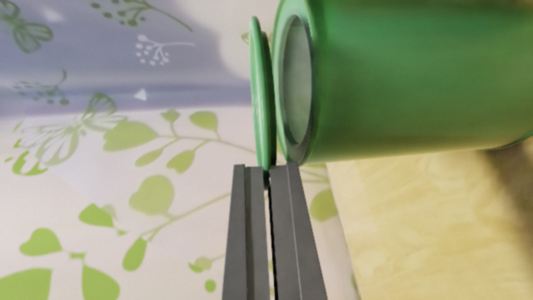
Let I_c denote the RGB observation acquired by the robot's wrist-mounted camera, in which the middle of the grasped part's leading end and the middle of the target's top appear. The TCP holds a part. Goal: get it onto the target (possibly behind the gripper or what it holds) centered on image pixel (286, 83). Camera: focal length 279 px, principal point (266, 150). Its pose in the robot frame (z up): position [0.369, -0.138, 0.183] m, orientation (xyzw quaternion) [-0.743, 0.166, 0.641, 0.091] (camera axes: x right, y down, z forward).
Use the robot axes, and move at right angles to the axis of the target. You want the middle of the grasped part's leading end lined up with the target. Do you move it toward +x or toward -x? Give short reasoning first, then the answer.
Move toward the bottom of the picture ≈ -12.7 mm, along [-0.53, -0.85, 0.00]
Move further from the camera ≈ 21.3 mm, along [-0.85, 0.53, 0.00]
x: -12.7 × -0.53 + 21.3 × -0.85 = -11.4 mm
So: -x
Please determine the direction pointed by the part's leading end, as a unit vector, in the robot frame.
[0.08, -0.03, -1.00]
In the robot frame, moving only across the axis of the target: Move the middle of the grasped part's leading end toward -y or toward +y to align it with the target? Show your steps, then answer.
Move toward the bottom of the picture ≈ -12.7 mm, along [-0.53, -0.85, 0.00]
Move further from the camera ≈ 21.3 mm, along [-0.85, 0.53, 0.00]
y: -12.7 × -0.85 + 21.3 × 0.53 = 22.1 mm
So: +y
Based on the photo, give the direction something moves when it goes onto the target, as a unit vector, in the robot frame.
[0.00, 0.00, -1.00]
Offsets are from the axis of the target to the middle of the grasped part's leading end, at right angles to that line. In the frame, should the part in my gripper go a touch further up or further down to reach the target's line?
up
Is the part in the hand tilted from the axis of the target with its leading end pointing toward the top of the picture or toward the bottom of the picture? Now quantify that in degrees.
1 degree up
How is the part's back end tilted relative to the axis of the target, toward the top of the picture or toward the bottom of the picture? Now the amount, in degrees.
1 degree down
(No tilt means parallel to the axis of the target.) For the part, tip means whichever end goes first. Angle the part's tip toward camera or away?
away
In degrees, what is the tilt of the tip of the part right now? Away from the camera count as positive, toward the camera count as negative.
-5°
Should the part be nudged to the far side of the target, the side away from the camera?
Yes
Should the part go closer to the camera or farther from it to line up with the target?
Farther
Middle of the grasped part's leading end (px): (267, 107)
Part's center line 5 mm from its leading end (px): (257, 107)
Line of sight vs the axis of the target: 76 degrees
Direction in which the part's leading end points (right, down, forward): [0.99, -0.08, 0.08]
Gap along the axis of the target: 16.1 mm
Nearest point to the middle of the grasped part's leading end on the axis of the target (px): (260, 84)
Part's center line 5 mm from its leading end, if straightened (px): (257, 107)
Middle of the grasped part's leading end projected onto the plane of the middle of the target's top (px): (296, 105)
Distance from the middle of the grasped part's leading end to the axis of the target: 24.8 mm
